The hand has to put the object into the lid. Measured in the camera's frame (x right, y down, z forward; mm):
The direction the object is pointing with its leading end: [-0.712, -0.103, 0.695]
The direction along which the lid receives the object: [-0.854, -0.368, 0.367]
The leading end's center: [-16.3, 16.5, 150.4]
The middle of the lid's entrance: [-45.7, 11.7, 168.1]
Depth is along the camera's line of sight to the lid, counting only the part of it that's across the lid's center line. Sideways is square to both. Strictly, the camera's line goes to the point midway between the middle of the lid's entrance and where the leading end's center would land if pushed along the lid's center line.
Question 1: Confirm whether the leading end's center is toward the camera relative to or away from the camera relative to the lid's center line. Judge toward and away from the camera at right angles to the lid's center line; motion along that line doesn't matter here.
toward

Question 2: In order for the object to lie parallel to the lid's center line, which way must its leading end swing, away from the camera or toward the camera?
toward

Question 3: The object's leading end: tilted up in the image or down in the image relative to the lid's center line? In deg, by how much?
down, 7°

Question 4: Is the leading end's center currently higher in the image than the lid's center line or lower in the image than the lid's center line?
higher
